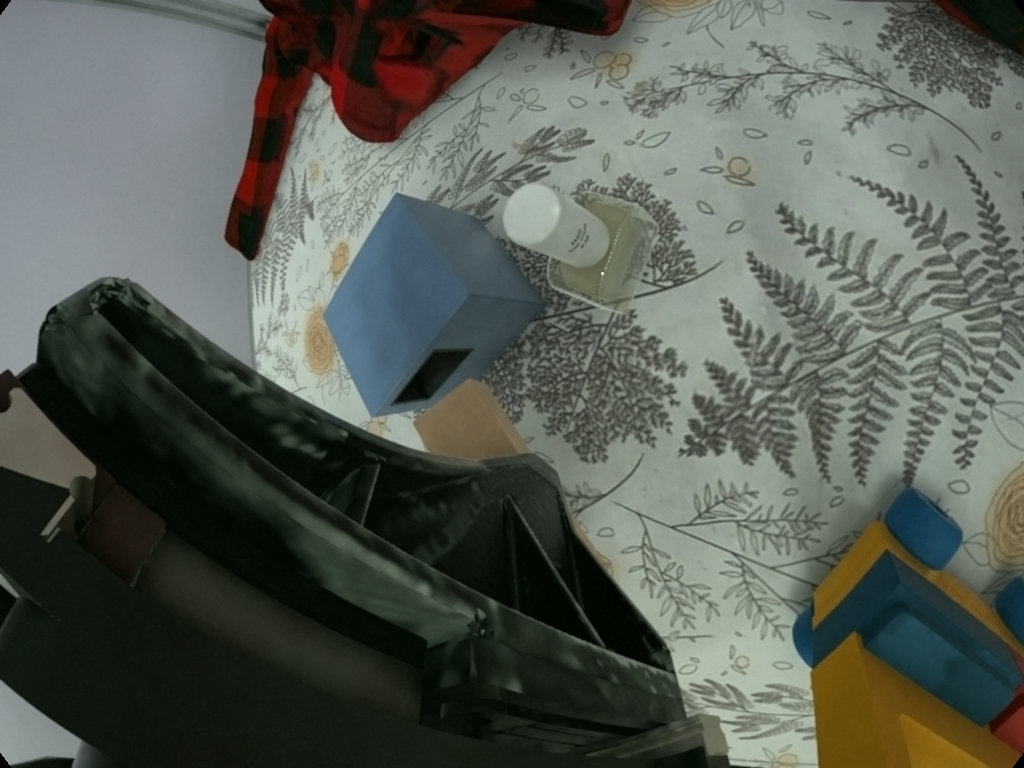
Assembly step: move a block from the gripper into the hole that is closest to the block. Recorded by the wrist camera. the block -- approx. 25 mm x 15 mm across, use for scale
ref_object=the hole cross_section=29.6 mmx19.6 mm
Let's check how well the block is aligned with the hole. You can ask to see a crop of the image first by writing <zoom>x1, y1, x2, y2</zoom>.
<zoom>320, 290, 520, 490</zoom>
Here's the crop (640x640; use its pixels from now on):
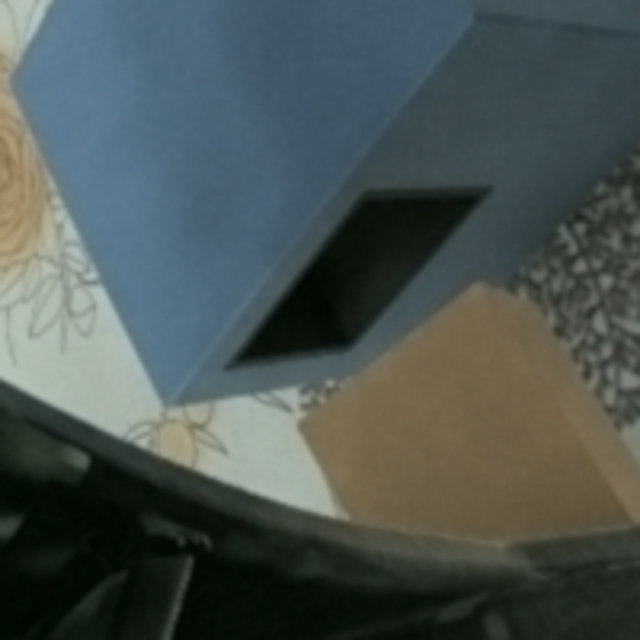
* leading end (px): (415, 360)
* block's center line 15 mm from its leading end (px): (488, 479)
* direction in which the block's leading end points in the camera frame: [-0.53, -0.80, 0.29]
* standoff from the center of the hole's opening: 16.8 mm
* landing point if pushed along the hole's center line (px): (340, 236)
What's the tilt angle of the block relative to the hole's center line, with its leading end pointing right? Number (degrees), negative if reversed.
0
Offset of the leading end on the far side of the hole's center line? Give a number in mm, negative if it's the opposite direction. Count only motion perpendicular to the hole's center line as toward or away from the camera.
-12.4
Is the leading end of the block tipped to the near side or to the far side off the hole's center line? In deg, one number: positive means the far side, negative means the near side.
-1
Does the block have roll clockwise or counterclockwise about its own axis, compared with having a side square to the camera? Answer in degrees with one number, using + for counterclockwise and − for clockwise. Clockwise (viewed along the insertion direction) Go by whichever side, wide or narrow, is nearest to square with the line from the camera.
+19
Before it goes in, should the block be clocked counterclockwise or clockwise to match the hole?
counterclockwise
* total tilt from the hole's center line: 1 degree
